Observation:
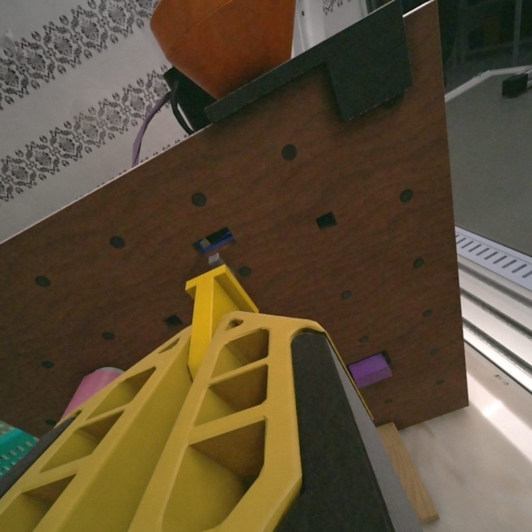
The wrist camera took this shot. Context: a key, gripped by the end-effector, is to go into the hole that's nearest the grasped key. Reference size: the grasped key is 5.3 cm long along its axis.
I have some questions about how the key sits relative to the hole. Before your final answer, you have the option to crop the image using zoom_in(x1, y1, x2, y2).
zoom_in(160, 220, 280, 340)
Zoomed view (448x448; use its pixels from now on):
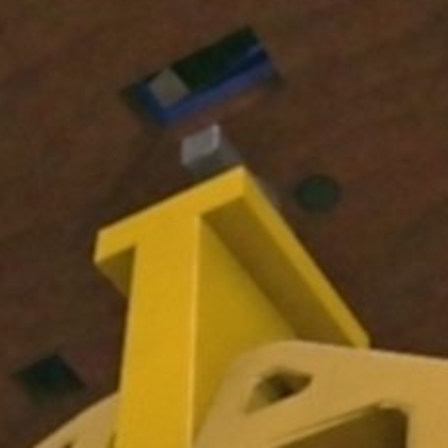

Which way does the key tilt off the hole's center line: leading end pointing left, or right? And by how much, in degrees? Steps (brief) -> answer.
Leading end at [240, 186]
20 mm back along its center line: [241, 329]
If it were straight, that would be at [239, 313]
The difference has a component of 3.7 px right
At about 11.77 px/mm, that's 3.7 / 11.77 = 0.3 mm
Its rear end leans asin(0.3 / 20) = 1° that way, so its leading end points left
So: left, 1 degree

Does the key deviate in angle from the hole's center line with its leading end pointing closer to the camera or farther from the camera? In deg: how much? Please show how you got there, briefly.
Leading end at [240, 186]
20 mm back along its center line: [241, 329]
If it were straight, that would be at [239, 313]
The difference has a component of 15.8 px farther from the camera
At about 9.01 px/mm, that's 15.8 / 9.01 = 1.8 mm
Its rear end leans asin(1.8 / 20) = 5° that way, so its leading end points closer to the camera
So: closer, 5 degrees

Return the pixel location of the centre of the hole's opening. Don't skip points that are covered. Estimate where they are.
[202, 89]

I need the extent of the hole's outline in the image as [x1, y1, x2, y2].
[116, 26, 286, 148]

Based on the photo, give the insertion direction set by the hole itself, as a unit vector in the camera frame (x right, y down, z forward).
[-0.12, -0.53, 0.84]

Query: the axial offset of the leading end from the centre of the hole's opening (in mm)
21.9 mm

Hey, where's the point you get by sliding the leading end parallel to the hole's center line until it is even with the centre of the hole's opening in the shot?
[241, 87]
